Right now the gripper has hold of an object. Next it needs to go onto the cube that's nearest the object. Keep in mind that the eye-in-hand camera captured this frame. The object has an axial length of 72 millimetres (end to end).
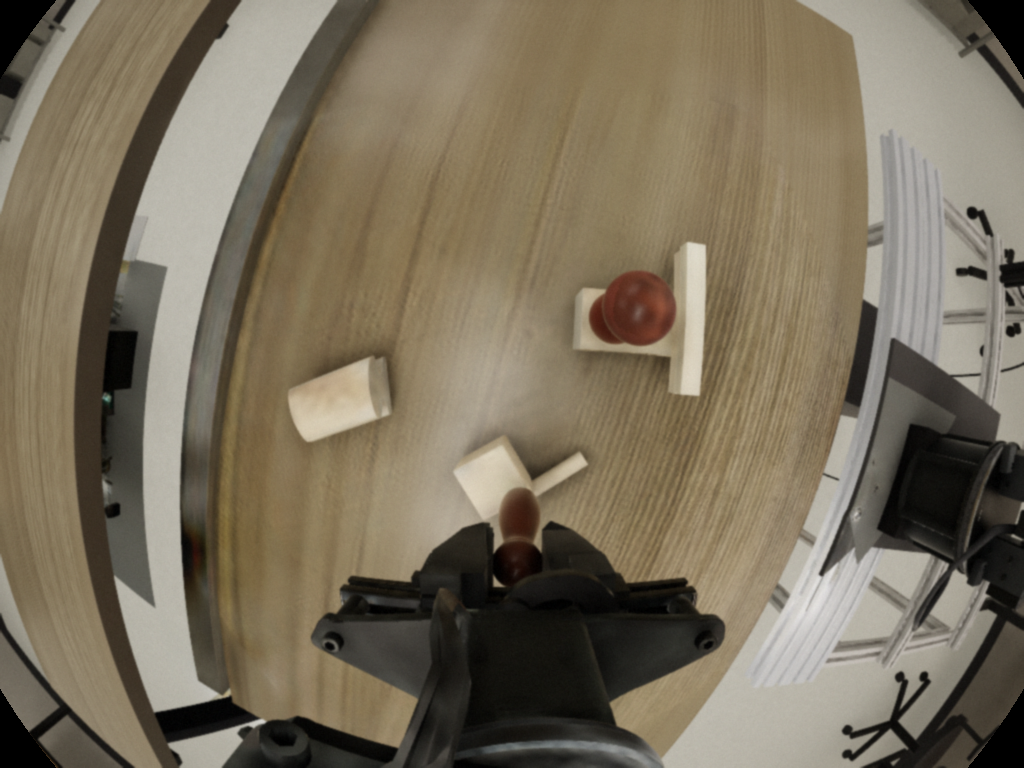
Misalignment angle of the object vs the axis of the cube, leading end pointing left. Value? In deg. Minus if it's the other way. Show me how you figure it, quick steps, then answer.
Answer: Leading end at (520, 503)
50 mm back along its center line: (518, 548)
If it were straight, that would be at (518, 549)
The difference has a component of 0.7 px left
At about 2.68 px/mm, that's 0.7 / 2.68 = 0.3 mm
Its back end leans asin(0.3 / 50) = 0° that way
=> 0

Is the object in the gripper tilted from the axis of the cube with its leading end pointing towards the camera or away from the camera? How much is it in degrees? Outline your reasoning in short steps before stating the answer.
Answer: If it were straight, the object would be seen about 21° from end-on
It's seen about 20° from end-on
Its back end leans 21 - 20 = 1° towards the camera, so its leading end points away from the camera
=> 1 deg away

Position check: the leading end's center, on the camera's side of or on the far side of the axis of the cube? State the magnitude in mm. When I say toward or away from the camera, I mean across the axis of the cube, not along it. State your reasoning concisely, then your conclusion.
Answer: Leading end at (520, 503), cube at (492, 484)
Gap along the axis ≈ 3.3 mm
Pushed straight on, it lands at (520, 500)
Its miss has a component of 13.1 px away from the camera
Scale that way ≈ 1.89 px/mm
Offset = 13.1 / 1.89 = 6.9 mm
=> 6.9 mm to the far side

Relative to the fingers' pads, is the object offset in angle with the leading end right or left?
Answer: Right

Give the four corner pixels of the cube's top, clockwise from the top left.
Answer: (452, 472), (502, 444), (533, 495), (483, 521)

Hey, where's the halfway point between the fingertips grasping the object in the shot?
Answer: (517, 551)

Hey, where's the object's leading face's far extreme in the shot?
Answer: (517, 519)

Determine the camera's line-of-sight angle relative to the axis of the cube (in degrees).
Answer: 18

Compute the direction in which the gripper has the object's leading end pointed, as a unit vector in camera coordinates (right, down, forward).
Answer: [0.03, -0.06, 1.00]

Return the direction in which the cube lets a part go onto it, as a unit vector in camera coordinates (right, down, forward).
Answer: [0.03, -0.07, 1.00]
